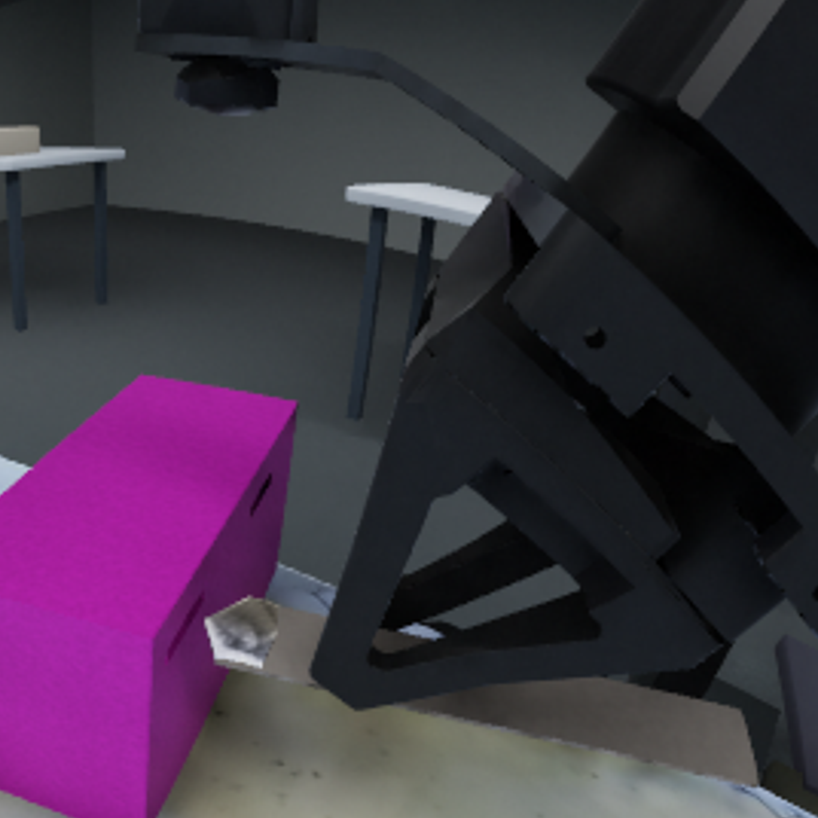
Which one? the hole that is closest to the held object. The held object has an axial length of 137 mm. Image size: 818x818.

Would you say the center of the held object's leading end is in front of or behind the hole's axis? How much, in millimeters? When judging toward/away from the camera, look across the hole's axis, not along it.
Can't tell exactly from this view: probably between 9.0 mm in front and 5.0 mm behind. I'd look again from closer, or from another side.

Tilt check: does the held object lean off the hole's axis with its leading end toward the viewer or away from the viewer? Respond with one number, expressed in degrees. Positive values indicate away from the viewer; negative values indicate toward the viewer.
2

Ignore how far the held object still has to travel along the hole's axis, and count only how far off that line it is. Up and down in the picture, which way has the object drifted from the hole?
Up

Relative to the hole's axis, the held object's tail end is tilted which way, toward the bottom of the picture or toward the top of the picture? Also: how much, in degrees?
Up, 2 degrees

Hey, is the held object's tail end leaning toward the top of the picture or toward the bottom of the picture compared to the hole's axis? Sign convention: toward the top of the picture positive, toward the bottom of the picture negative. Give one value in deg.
2
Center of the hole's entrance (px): x=185, y=624
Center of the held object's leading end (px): x=204, y=622
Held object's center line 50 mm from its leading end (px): x=412, y=669
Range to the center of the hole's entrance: 18.6 cm
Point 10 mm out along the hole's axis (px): x=224, y=635
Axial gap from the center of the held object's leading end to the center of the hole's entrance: 5.6 mm
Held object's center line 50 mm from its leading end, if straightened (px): x=409, y=678
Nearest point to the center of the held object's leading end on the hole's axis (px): x=207, y=630
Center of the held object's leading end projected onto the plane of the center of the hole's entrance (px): x=182, y=616
